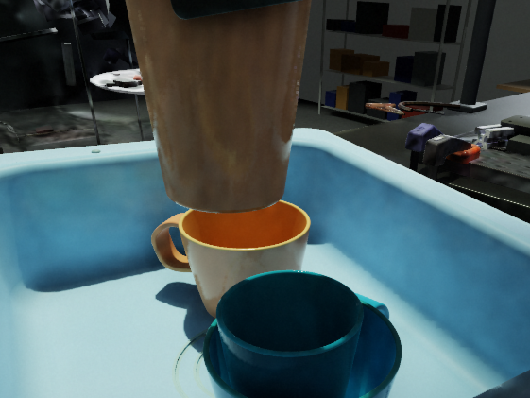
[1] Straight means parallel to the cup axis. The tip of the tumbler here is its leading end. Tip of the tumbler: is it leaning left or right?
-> Left.

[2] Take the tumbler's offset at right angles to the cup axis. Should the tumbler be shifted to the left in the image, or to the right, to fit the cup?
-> It should be shifted to the right.

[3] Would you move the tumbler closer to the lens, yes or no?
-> Yes

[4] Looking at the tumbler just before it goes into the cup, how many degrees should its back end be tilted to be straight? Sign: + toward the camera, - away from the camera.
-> +2°

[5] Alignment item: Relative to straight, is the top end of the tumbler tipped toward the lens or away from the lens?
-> The top end is tipped 2° away from the lens.
